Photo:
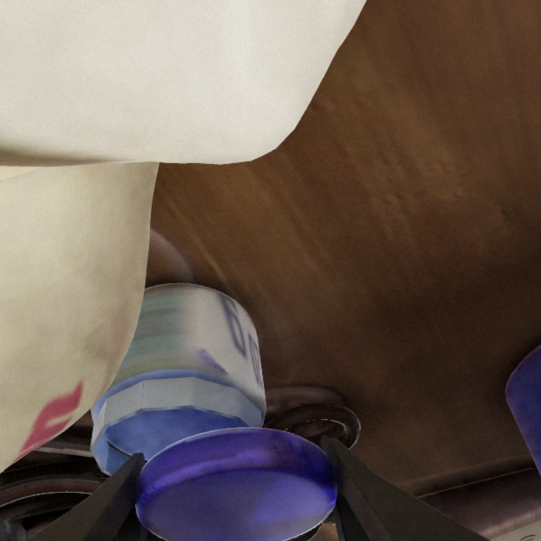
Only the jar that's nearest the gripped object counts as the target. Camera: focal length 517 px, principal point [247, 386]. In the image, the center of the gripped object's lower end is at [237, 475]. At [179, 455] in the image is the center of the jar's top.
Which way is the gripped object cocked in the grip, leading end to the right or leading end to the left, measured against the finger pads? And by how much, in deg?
0°
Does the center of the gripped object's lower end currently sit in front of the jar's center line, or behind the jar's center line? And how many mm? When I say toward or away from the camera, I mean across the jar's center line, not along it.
behind, 2.7 mm
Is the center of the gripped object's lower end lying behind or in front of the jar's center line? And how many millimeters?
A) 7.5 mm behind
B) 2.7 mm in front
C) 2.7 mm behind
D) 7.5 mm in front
C
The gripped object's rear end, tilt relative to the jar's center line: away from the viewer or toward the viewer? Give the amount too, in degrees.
0°
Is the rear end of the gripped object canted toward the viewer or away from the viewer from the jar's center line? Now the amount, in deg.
0°
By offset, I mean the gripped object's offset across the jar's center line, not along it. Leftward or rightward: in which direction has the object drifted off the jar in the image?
Rightward
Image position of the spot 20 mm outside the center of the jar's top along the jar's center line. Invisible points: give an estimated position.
[177, 515]
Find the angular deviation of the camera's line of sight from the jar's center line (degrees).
60°
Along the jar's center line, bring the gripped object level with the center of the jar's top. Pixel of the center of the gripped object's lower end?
[236, 458]
